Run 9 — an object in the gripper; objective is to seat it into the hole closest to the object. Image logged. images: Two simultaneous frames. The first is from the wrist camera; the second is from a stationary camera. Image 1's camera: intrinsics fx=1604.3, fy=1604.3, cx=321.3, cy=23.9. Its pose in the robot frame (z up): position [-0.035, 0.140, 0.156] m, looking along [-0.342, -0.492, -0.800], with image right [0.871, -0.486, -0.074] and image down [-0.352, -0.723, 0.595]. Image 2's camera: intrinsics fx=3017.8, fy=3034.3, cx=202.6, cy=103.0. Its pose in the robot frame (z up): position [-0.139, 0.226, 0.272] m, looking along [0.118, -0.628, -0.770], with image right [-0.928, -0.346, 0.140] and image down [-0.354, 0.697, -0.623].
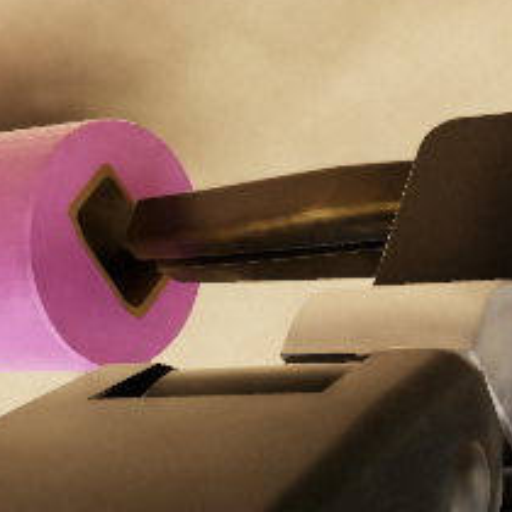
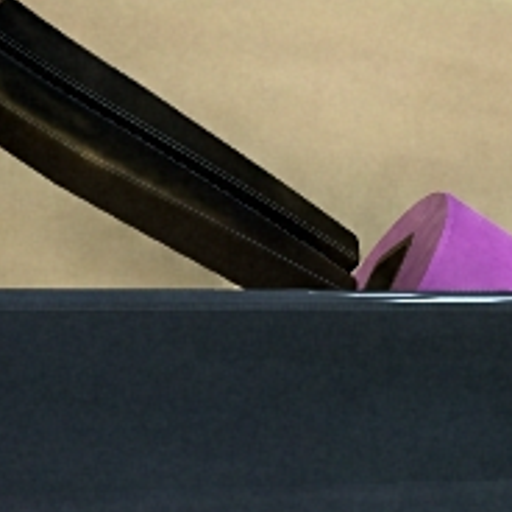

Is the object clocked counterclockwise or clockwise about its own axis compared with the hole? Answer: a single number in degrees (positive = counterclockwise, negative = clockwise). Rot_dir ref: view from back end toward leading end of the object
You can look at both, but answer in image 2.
19

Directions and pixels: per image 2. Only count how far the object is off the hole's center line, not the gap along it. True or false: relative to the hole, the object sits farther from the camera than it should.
True

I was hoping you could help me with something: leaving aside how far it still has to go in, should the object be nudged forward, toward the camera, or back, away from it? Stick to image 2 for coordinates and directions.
forward

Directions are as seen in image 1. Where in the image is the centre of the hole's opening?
(122, 243)

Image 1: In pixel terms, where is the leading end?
(149, 240)

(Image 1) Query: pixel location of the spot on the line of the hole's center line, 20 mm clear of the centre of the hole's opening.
(258, 233)

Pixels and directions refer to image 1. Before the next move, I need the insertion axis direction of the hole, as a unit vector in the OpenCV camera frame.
[-0.80, 0.13, 0.59]

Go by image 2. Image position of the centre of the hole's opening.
(367, 308)

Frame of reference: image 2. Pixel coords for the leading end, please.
(347, 292)

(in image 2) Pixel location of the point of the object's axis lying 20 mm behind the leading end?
(186, 184)

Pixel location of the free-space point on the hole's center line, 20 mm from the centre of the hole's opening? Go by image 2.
(203, 201)

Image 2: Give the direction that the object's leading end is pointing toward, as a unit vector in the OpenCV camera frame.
[0.82, 0.55, 0.16]

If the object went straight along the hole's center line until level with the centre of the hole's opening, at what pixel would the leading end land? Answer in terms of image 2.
(364, 303)

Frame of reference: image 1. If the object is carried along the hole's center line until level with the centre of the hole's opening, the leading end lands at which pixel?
(136, 241)
